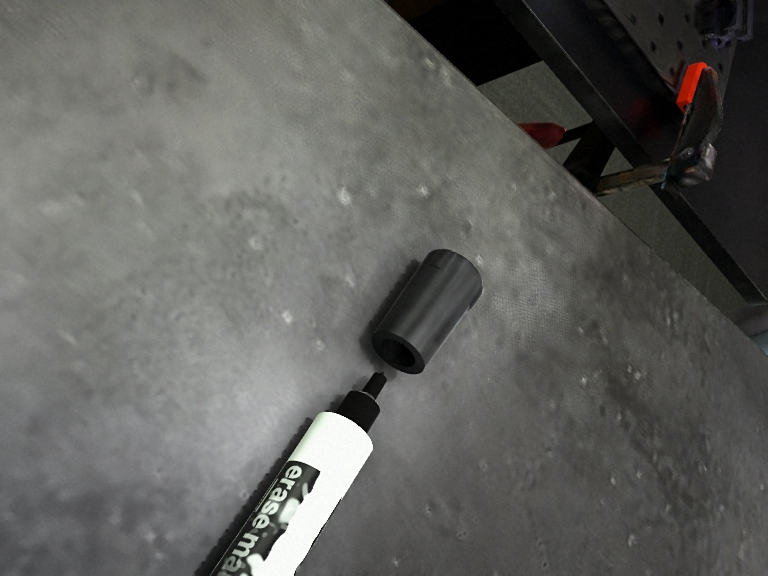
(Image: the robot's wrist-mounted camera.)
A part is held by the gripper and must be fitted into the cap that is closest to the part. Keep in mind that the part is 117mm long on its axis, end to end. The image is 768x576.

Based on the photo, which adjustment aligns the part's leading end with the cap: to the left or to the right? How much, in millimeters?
0 mm
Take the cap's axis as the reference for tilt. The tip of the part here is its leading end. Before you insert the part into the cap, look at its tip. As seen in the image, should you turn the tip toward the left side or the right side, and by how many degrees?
The right side, 2 degrees
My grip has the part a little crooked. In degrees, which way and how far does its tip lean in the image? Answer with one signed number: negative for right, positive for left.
2°
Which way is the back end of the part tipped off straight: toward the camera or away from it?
The back end is tipped toward the camera.
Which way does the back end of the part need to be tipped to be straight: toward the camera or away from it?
The back end needs to be tipped away from the camera.
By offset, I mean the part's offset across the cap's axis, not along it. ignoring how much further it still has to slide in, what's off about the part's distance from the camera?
it's too far
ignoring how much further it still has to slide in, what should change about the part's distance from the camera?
make it closer
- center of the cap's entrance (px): (397, 353)
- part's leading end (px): (383, 371)
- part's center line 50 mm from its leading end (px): (280, 532)
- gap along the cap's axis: 5 mm
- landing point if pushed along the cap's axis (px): (393, 358)
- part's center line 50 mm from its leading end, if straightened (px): (271, 530)
